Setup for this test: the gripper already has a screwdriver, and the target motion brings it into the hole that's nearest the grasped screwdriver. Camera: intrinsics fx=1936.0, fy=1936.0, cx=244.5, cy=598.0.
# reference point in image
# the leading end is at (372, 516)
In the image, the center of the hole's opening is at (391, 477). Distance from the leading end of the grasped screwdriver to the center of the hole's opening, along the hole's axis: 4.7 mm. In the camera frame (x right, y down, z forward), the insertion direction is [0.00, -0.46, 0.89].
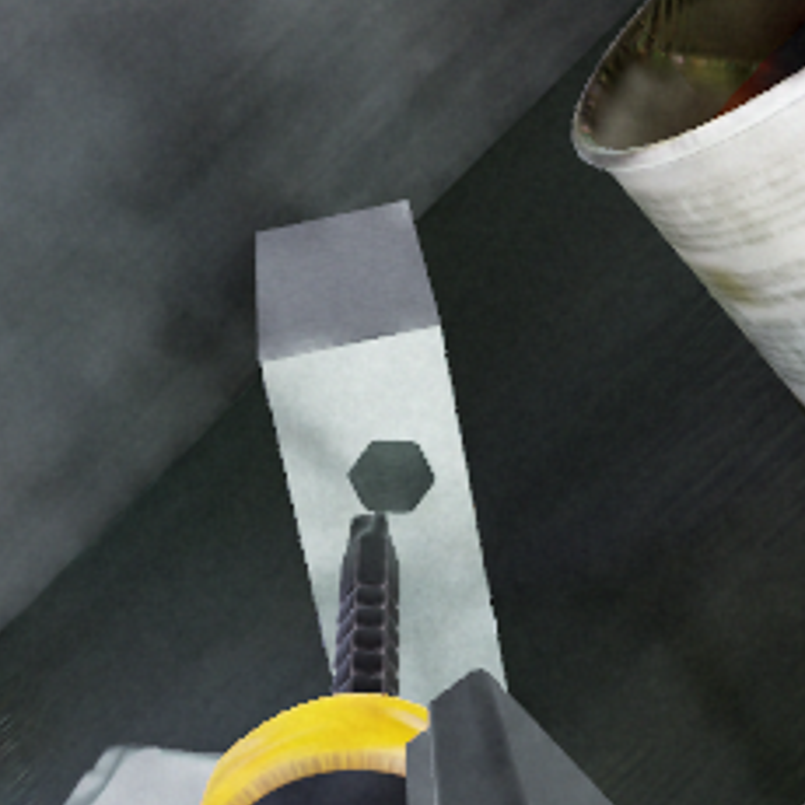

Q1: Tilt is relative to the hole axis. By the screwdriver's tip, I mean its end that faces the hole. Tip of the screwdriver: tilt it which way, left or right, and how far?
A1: 3° to the left
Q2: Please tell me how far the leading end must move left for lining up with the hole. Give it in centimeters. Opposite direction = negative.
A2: -0.28
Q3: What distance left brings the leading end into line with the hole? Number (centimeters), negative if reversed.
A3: -0.28
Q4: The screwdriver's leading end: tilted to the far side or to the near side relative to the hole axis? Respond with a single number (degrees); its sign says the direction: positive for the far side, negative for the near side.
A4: +5
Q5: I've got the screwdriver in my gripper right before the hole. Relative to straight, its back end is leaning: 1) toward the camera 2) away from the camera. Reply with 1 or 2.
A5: 1
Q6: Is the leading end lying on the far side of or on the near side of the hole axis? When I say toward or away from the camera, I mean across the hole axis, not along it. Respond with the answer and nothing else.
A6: far side
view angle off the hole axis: 24°
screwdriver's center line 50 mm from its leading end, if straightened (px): (405, 756)
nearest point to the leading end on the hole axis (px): (394, 494)
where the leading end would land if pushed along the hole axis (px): (369, 499)
